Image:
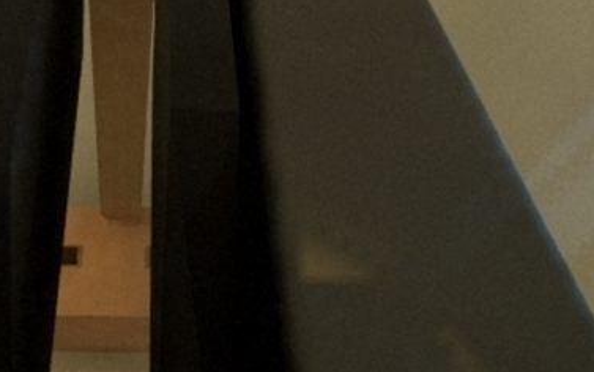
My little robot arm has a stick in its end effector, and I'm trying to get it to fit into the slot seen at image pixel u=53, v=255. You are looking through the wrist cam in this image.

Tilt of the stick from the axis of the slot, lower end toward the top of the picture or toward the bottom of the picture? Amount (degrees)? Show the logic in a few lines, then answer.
Lower end at (120, 216)
50 mm back along its center line: (121, 105)
If it were straight, that would be at (116, 95)
The difference has a component of 9.3 px toward the bottom of the picture
At about 9.17 px/mm, that's 9.3 / 9.17 = 1.0 mm
Its tail end leans asin(1.0 / 50) = 1° that way, so its lower end points toward the top of the picture
=> up, 1 deg

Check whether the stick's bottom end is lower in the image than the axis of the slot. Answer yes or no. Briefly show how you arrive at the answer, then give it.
Lower end at (120, 216), slot at (53, 255)
Gap along the axis ≈ 2.6 mm
Pushed straight in, it lands at (121, 220)
Its miss has a component of 35.3 px toward the top of the picture
Scale that way ≈ 7.39 px/mm
Offset = 35.3 / 7.39 = 4.8 mm
=> no

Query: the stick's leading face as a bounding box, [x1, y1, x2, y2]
[104, 210, 137, 221]

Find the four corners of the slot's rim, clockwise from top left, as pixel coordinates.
(29, 246), (78, 246), (77, 265), (28, 264)

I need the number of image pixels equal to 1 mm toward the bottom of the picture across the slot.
7.5

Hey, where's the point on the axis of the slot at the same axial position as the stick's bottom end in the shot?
(52, 251)
